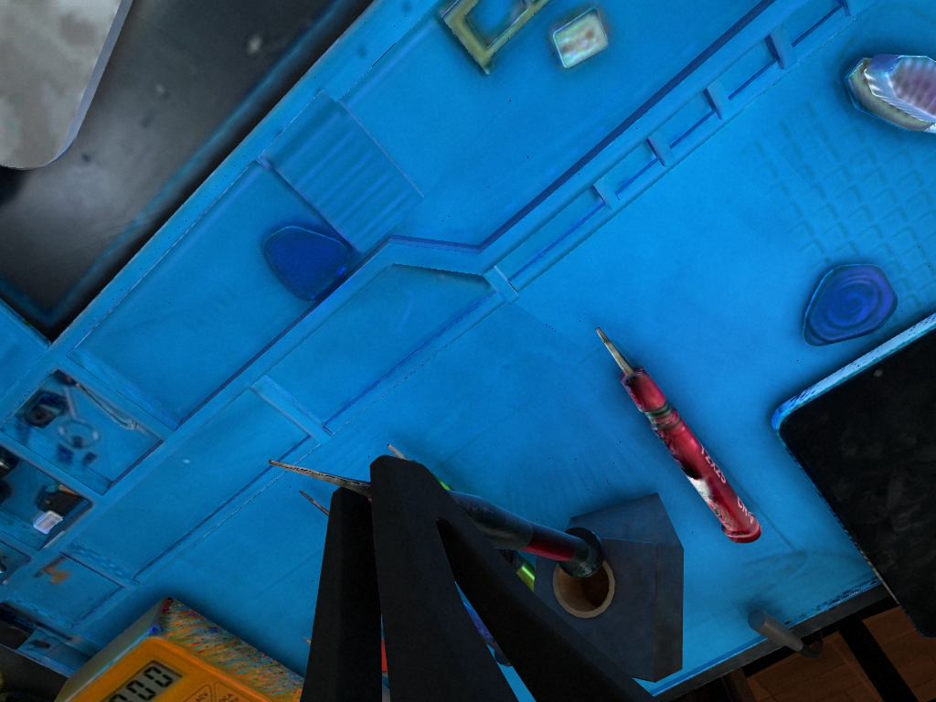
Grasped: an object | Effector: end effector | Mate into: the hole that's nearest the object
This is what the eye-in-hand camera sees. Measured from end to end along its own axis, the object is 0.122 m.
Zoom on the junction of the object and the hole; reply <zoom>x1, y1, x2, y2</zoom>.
<zoom>490, 430, 680, 620</zoom>
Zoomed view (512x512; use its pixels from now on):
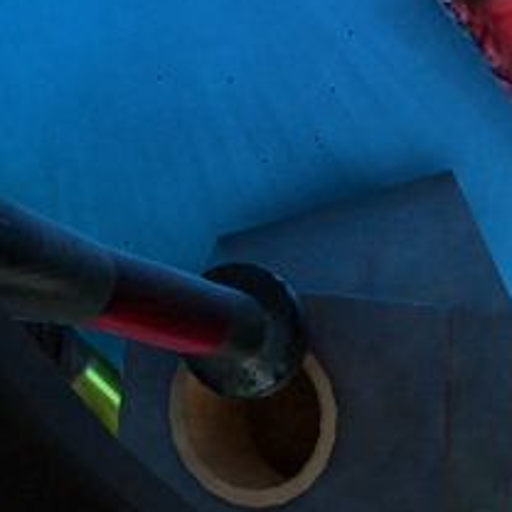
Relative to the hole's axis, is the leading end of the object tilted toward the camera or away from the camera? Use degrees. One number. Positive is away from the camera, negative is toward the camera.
-3
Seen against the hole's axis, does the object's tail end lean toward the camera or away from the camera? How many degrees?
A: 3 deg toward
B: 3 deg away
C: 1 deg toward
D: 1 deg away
B
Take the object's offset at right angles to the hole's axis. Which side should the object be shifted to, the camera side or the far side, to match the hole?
The far side, 1.3 mm.
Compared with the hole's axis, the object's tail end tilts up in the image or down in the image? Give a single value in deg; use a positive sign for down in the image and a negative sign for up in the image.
-4
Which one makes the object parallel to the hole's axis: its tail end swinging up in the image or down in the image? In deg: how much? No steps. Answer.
4 deg down
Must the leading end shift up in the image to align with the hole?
No
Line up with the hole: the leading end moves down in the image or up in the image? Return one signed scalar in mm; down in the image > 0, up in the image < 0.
8.5
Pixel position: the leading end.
[252, 332]
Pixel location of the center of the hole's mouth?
[250, 411]
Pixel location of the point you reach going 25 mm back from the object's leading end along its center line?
[154, 304]
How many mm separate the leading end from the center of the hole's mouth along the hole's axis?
2.9 mm
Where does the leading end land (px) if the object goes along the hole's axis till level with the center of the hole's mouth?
[261, 334]
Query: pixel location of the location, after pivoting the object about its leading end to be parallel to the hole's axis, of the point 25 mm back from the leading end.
[166, 322]
